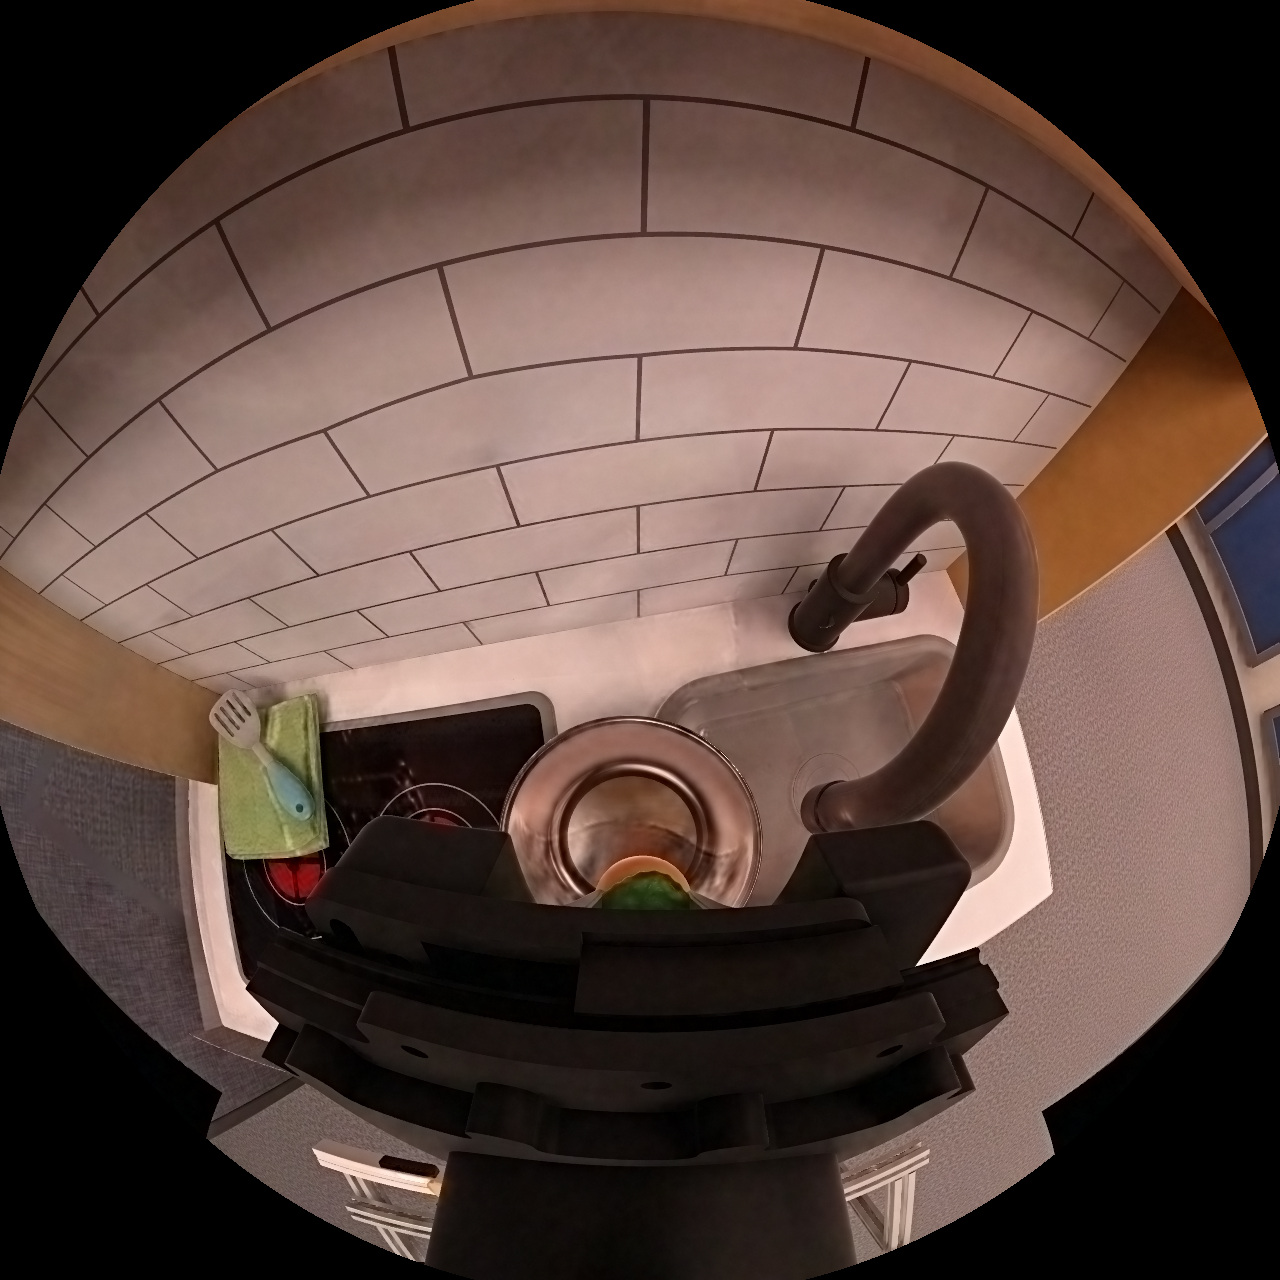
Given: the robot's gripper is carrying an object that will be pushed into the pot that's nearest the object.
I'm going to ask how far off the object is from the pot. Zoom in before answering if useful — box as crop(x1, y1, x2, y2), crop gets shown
crop(400, 600, 920, 1120)
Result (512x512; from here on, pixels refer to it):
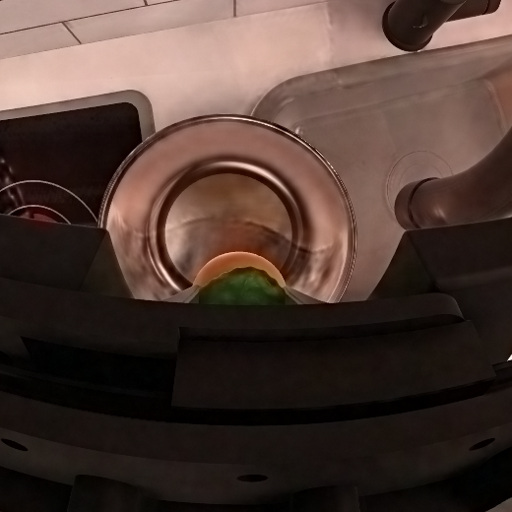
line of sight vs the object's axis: 9°
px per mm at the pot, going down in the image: 2.2
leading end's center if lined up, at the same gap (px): (225, 242)
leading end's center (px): (239, 294)
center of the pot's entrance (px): (225, 239)
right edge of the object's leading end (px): (284, 293)
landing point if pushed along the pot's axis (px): (238, 286)
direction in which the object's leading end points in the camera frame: [0.01, 0.39, 0.92]
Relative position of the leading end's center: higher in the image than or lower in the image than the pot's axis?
lower
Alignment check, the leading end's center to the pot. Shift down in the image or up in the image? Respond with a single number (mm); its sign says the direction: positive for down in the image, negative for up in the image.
-22
